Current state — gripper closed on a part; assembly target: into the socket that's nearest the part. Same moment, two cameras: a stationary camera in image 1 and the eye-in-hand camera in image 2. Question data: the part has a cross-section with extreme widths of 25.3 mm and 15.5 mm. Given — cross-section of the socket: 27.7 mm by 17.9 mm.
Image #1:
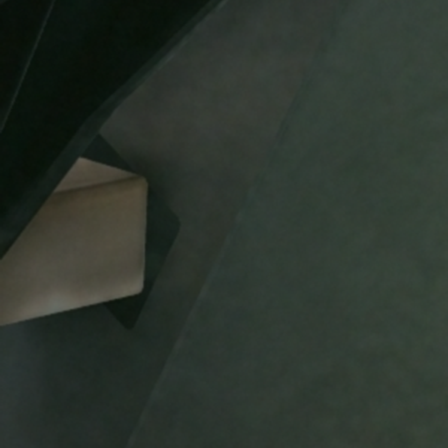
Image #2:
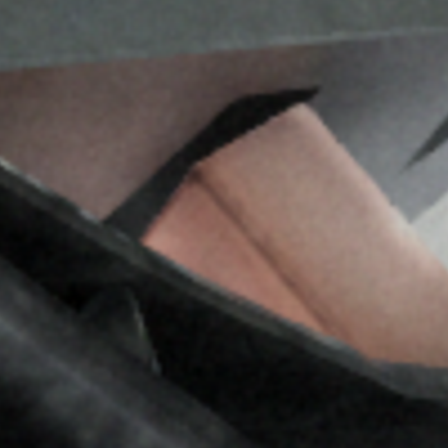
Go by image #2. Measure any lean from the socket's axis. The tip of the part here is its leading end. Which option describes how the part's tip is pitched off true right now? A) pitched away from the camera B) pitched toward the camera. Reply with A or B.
B
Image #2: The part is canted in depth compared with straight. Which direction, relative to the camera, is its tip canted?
Toward the camera
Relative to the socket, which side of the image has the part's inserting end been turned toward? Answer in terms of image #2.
Left
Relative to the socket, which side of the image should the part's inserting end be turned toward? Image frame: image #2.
Right
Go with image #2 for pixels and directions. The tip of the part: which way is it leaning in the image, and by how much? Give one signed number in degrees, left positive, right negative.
4.6°
